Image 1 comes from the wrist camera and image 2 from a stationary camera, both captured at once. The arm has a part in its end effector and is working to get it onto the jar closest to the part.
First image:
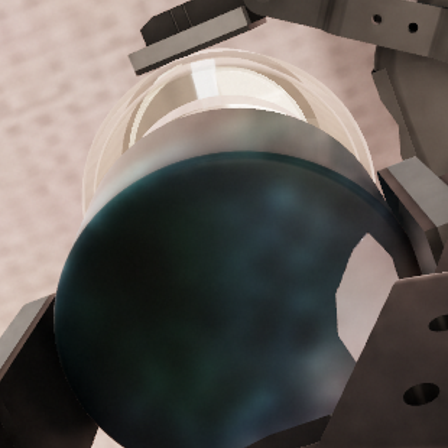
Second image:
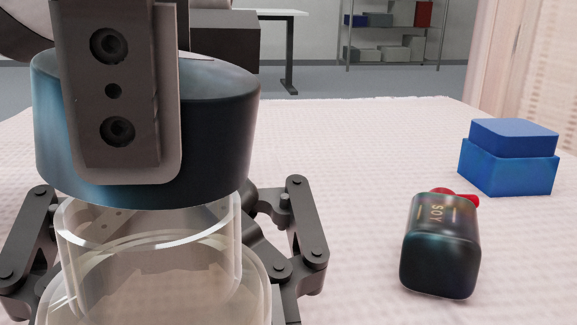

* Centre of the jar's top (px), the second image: (151, 203)
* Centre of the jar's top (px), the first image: (234, 234)
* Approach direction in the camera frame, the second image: [-0.02, 0.93, 0.36]
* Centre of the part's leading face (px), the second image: (149, 159)
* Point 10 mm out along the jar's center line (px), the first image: (236, 247)
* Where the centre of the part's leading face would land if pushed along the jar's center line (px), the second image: (154, 203)
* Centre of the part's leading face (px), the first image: (236, 258)
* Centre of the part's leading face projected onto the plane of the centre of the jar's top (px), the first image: (233, 238)
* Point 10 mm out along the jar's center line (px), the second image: (149, 173)
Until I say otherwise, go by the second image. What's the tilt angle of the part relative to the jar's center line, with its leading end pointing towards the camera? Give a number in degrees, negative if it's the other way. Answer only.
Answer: -5
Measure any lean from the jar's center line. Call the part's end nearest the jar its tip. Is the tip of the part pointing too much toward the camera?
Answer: No
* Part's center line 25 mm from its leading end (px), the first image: (241, 324)
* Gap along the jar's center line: 14.6 mm
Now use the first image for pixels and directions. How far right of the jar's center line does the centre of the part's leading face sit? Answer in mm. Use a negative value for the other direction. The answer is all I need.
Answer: -0.2
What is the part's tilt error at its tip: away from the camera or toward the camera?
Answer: The tip is off by 8° toward the camera.
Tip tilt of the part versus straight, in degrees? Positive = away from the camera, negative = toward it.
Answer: -8°
